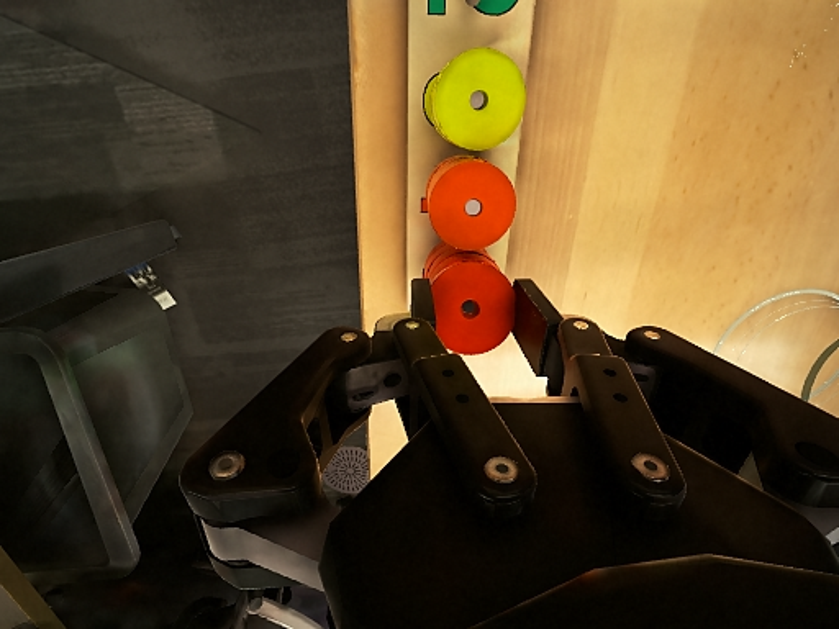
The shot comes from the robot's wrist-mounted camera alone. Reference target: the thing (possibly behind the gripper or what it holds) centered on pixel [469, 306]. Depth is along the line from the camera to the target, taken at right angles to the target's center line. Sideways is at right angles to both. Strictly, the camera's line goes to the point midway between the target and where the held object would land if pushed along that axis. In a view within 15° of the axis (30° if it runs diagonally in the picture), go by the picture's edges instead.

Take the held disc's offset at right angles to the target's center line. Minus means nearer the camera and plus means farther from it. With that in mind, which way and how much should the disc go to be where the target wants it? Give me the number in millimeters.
+3.9 mm

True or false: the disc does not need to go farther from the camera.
False

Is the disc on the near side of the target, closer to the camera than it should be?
Yes

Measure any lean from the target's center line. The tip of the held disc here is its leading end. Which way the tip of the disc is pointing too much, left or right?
It points too much to the left.

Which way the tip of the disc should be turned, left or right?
It should be turned to the right.

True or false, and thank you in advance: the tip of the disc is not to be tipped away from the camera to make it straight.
True
